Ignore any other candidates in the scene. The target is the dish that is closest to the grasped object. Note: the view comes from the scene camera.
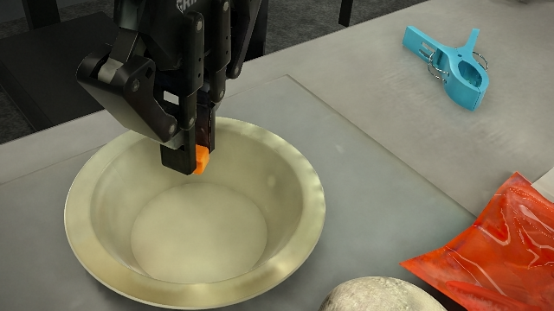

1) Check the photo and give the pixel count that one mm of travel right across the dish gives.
1.6
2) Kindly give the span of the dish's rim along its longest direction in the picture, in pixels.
212
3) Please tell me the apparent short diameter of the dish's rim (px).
154
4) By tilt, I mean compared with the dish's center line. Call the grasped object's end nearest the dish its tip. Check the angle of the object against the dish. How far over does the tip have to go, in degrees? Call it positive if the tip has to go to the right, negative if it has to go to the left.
-4°
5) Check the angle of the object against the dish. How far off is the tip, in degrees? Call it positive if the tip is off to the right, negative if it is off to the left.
+4°
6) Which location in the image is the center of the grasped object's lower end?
(191, 165)
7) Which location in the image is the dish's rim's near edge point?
(202, 283)
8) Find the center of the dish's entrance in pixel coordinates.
(198, 194)
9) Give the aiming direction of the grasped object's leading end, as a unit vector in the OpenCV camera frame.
[0.00, 0.78, 0.63]
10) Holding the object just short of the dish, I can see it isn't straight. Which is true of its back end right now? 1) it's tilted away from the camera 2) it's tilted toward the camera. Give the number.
1
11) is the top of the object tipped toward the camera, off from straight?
no
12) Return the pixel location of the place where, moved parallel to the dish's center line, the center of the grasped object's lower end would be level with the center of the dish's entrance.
(191, 175)
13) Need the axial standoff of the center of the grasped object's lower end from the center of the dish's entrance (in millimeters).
8.9
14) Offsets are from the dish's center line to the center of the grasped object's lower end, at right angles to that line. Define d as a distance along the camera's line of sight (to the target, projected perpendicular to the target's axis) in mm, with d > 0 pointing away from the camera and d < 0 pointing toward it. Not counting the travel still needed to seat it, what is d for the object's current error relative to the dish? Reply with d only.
17.5
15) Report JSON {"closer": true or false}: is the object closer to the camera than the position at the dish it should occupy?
{"closer": false}
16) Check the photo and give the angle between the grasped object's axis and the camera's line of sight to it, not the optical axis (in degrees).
50
